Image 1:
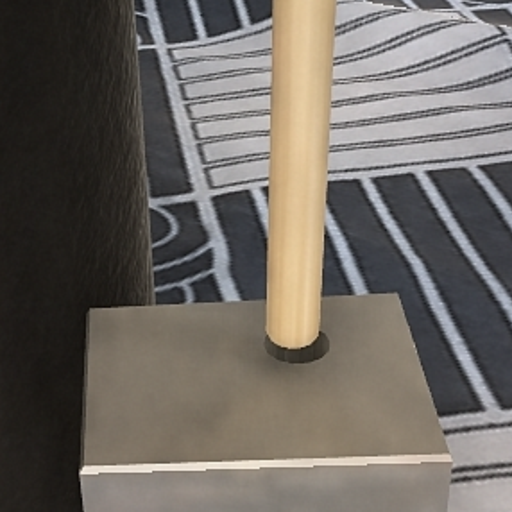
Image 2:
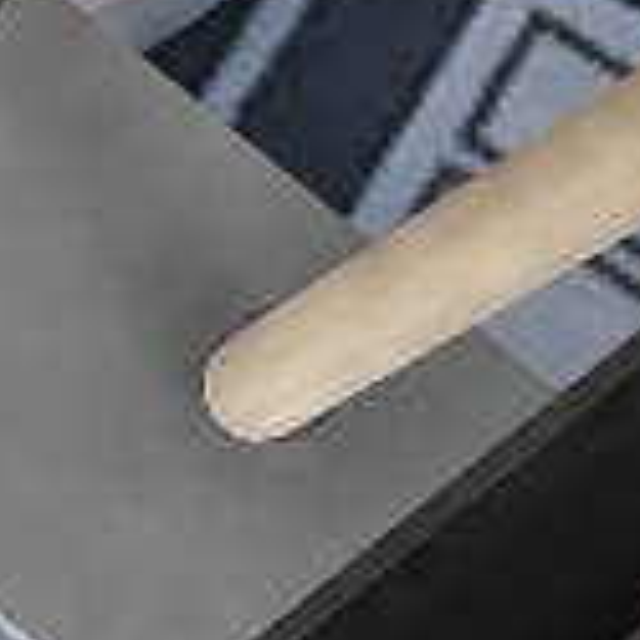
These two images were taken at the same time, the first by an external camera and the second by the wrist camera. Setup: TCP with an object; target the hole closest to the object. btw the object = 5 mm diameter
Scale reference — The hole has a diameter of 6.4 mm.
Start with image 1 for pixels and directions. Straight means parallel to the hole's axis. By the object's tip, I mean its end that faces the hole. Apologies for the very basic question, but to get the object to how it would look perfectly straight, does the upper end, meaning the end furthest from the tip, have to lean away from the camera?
Yes

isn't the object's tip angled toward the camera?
no

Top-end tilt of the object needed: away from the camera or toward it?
The top end needs tilting 1.6° away from the camera.

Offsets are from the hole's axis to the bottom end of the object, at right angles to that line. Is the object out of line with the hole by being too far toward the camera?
Yes

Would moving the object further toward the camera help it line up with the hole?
No

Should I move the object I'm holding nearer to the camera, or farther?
I should move it farther.
